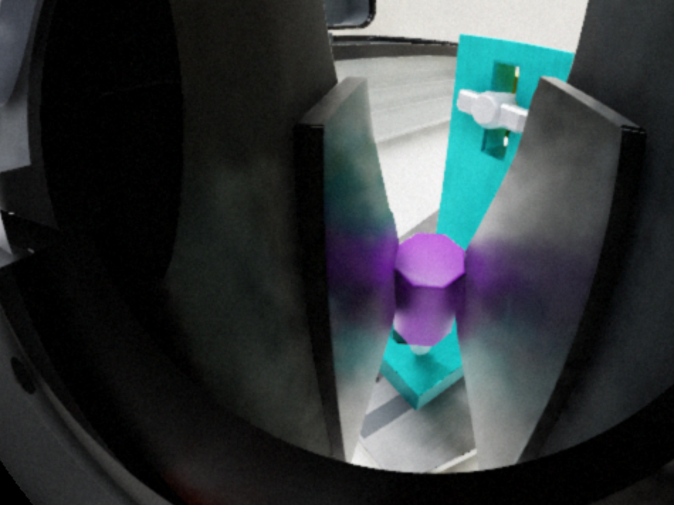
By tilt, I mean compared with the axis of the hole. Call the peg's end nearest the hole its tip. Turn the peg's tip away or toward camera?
toward
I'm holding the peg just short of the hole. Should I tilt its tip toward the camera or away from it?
Toward the camera.
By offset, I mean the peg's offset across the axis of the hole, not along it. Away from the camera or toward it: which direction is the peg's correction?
Away from the camera.
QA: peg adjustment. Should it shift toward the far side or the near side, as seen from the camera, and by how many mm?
Far side, 8.8 mm
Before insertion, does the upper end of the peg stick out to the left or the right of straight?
left
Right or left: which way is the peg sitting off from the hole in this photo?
right
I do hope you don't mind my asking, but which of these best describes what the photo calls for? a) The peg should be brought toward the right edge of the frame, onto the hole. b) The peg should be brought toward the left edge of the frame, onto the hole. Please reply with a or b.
b
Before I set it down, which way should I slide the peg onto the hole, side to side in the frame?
Left
